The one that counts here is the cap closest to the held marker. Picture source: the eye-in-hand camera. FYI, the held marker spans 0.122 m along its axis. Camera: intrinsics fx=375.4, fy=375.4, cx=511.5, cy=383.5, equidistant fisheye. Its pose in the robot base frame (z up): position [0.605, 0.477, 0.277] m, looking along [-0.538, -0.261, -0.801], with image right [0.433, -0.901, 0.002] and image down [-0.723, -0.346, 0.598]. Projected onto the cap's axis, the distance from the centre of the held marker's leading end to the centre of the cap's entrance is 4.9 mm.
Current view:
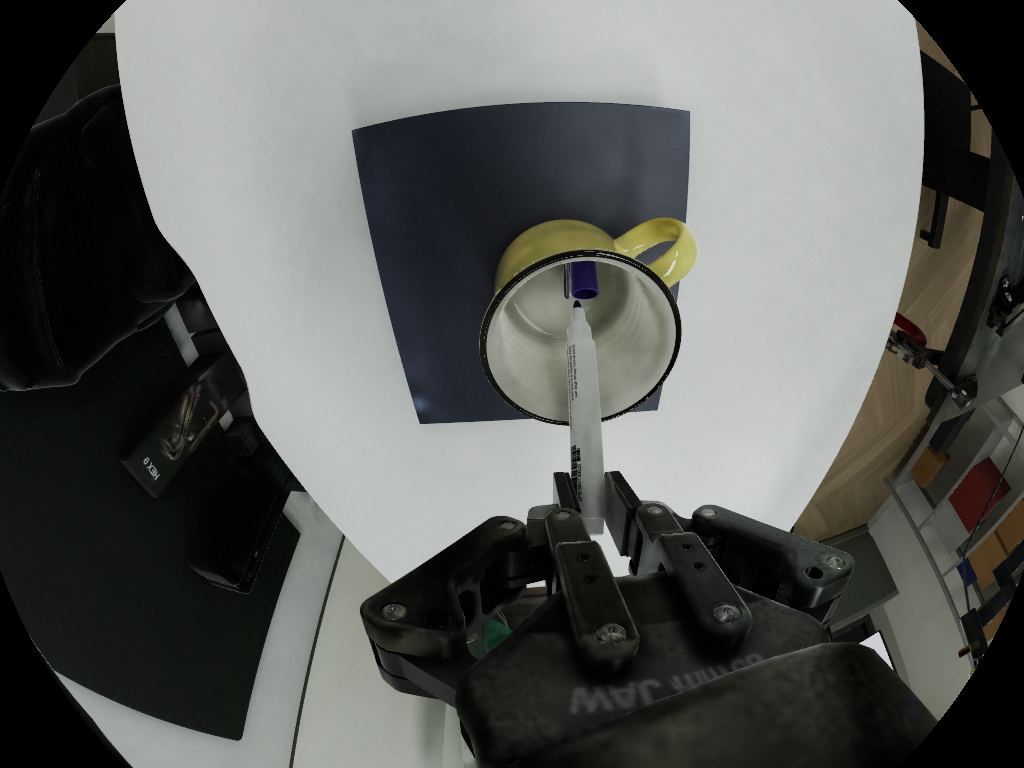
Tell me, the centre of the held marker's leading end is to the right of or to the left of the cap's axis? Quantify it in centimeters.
0.5 cm left

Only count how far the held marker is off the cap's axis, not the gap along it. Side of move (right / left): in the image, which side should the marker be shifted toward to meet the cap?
Right

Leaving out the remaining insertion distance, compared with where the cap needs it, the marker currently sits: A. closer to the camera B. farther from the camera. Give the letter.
A

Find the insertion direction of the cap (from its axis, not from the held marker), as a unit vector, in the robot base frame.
[0.61, 0.29, -0.74]

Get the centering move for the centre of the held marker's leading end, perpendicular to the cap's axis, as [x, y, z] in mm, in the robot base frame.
[1.1, -5.6, -1.3]

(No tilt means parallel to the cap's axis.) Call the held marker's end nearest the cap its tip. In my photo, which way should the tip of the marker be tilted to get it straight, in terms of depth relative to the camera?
Toward the camera

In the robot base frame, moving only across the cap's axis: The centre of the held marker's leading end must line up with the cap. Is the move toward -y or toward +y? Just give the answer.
-y

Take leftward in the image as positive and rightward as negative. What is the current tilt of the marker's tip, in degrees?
1.6°

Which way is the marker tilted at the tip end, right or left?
Left

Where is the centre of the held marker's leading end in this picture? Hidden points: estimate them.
[576, 300]

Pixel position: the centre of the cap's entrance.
[585, 294]

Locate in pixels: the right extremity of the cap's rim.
[597, 293]

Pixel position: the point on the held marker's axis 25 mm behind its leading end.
[579, 338]

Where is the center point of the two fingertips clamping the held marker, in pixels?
[585, 492]

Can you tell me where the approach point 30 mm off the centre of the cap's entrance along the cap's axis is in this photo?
[588, 345]

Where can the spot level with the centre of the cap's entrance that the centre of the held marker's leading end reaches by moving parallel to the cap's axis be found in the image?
[576, 292]
